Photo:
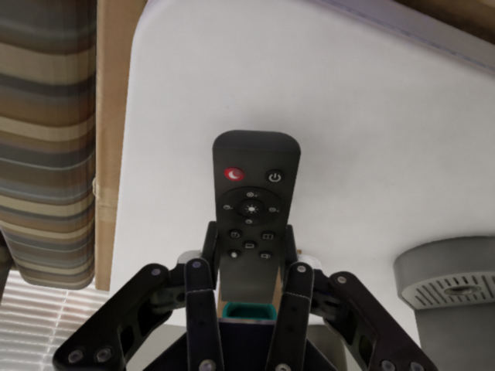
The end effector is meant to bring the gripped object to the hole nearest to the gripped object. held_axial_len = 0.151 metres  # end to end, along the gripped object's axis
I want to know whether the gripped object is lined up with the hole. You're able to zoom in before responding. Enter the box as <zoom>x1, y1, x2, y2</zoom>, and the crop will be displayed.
<zoom>140, 161, 350, 371</zoom>
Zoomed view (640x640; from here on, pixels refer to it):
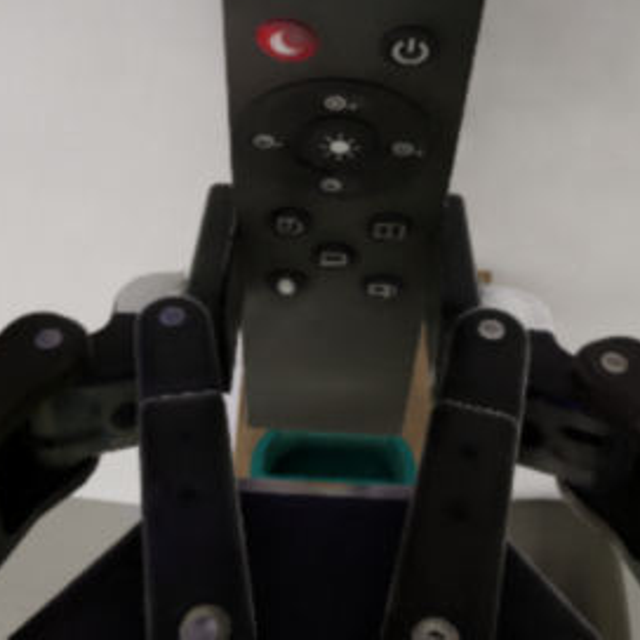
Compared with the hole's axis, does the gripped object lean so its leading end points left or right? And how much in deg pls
left, 1°
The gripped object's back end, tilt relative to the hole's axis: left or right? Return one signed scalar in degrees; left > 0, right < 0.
-1
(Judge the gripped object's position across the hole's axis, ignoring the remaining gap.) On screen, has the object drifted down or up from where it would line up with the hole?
Up
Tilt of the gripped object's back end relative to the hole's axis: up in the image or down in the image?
up
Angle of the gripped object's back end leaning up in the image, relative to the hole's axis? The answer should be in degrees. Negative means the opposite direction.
9
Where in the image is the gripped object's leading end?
[325, 407]
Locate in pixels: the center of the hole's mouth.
[334, 450]
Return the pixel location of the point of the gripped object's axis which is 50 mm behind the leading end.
[332, 301]
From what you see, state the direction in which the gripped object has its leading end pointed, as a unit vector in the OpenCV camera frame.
[-0.03, 0.68, 0.73]
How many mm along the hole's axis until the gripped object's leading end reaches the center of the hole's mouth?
Unclear when looking along the axis: probably 30 to 61 mm. A side view would settle it.
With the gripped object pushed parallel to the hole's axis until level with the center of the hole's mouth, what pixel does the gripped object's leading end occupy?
[323, 443]
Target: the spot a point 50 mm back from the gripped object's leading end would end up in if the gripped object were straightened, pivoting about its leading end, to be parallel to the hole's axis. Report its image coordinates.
[328, 337]
